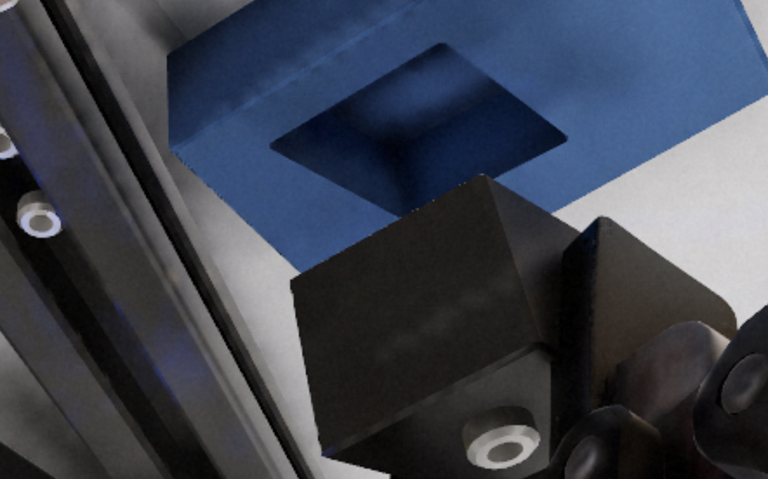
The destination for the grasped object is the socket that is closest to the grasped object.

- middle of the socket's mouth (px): (423, 142)
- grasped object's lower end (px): (454, 262)
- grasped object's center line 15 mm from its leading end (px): (483, 361)
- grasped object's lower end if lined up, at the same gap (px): (454, 267)
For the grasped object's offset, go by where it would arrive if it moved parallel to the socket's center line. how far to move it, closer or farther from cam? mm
farther, 0.8 mm
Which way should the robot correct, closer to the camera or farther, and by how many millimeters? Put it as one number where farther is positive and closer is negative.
+0.8 mm
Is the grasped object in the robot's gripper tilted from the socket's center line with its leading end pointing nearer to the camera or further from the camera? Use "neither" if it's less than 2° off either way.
nearer
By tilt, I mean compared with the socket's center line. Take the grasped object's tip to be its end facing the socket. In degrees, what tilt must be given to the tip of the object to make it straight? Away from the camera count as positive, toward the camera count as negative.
+6°
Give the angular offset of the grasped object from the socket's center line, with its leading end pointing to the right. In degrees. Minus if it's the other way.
-2
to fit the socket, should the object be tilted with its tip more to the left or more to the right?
right
